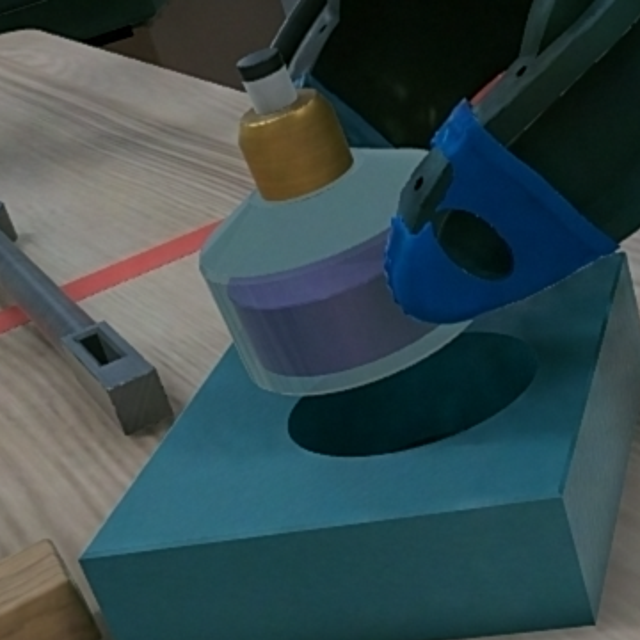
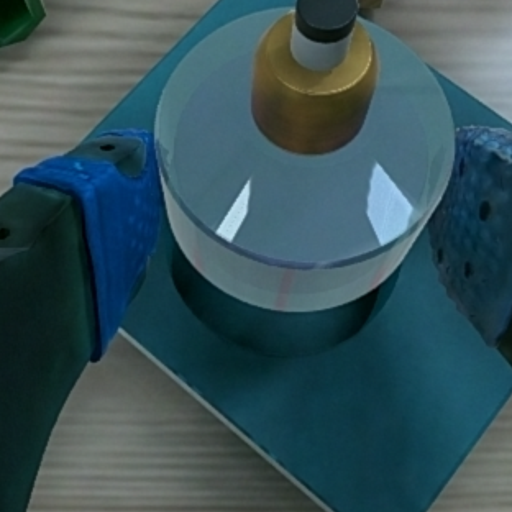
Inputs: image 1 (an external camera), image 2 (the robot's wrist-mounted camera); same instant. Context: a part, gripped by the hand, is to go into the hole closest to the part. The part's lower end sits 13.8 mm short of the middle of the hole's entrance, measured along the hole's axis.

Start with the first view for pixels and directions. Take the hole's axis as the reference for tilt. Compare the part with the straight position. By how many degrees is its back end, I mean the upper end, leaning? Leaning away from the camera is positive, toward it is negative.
-2°
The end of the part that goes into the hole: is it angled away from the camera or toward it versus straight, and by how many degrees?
Away from the camera, 2°
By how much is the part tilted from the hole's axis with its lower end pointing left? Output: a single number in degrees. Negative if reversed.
-5
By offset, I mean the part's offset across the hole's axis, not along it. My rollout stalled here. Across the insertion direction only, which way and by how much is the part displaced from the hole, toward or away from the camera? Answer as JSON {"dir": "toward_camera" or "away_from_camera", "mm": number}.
{"dir": "toward_camera", "mm": 1}
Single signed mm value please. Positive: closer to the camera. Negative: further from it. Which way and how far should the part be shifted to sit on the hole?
-1
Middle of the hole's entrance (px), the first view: (411, 390)
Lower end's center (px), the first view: (369, 327)
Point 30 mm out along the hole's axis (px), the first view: (362, 229)
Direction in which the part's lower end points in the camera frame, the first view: [0.32, 0.78, 0.54]
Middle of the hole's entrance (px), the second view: (283, 235)
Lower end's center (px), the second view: (292, 191)
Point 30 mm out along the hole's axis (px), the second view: (299, 177)
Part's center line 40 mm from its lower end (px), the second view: (319, 47)
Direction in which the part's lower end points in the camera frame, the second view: [0.01, 0.36, 0.93]
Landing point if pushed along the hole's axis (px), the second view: (285, 217)
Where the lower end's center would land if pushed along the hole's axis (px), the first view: (392, 398)
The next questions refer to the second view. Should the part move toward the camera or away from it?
toward
